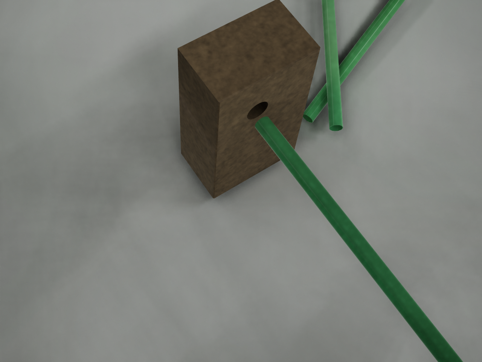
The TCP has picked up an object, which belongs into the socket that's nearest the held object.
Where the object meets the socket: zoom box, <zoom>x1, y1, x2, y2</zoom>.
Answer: <zoom>220, 90, 330, 200</zoom>
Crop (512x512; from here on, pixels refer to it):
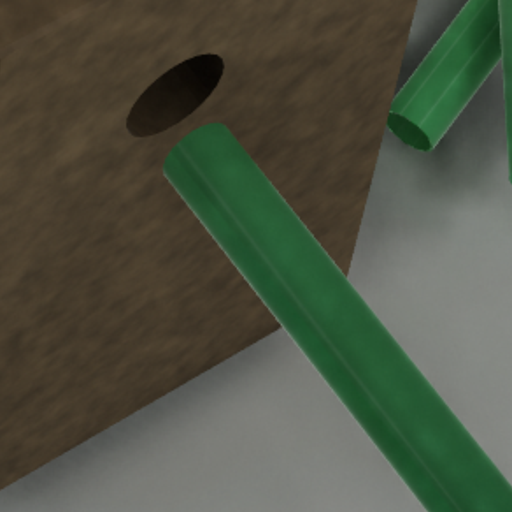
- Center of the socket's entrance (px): [175, 95]
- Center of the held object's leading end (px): [195, 150]
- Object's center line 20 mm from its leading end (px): [319, 308]
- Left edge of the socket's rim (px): [128, 133]
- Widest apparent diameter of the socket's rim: 119 px
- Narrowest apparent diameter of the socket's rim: 48 px
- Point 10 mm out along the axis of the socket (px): [235, 172]
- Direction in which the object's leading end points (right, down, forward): [-0.55, -0.74, 0.40]
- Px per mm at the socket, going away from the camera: 4.3
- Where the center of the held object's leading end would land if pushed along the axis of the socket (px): [140, 80]
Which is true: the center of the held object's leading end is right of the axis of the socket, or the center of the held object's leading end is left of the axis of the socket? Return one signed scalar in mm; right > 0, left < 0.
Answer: -1.7
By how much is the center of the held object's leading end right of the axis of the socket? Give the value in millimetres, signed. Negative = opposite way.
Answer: -1.7
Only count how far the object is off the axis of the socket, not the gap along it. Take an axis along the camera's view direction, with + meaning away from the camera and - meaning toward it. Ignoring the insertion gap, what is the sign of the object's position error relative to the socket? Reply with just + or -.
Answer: -
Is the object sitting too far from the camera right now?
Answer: No
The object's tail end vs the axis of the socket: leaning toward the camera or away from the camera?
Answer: Toward
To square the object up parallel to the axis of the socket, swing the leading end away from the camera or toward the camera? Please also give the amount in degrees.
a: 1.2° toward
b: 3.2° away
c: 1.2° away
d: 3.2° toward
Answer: d
